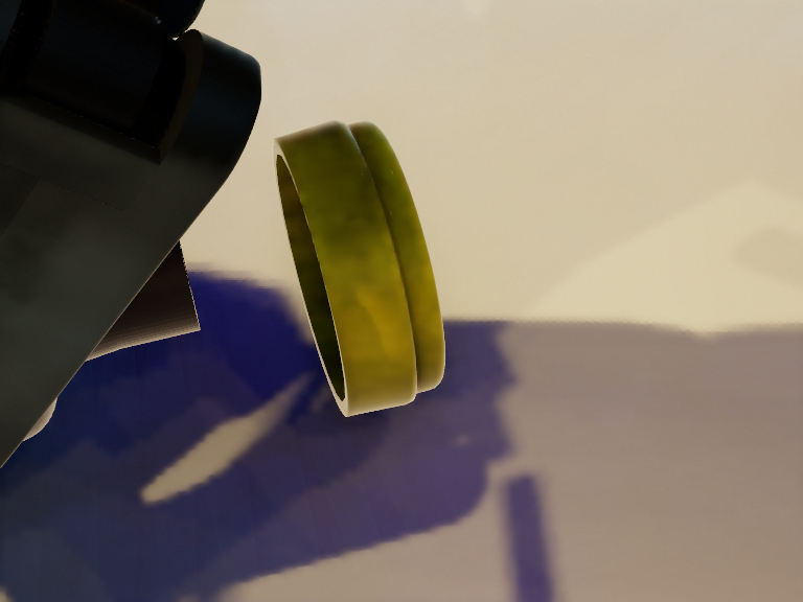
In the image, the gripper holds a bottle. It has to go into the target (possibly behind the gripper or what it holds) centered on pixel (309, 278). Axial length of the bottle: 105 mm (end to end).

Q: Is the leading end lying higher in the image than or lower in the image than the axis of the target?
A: Higher
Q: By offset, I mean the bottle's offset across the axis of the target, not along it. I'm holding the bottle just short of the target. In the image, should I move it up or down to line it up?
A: down
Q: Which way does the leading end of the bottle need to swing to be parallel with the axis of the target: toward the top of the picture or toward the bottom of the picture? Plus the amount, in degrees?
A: 1° up
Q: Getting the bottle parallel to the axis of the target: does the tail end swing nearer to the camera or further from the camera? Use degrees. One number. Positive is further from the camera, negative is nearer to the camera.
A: -1
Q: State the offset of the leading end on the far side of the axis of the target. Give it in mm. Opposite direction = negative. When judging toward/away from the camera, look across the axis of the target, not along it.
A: 9
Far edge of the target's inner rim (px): [298, 277]
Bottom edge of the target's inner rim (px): [341, 401]
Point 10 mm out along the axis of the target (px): [237, 296]
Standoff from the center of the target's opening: 16 mm
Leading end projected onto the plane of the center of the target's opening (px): [282, 197]
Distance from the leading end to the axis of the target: 15 mm
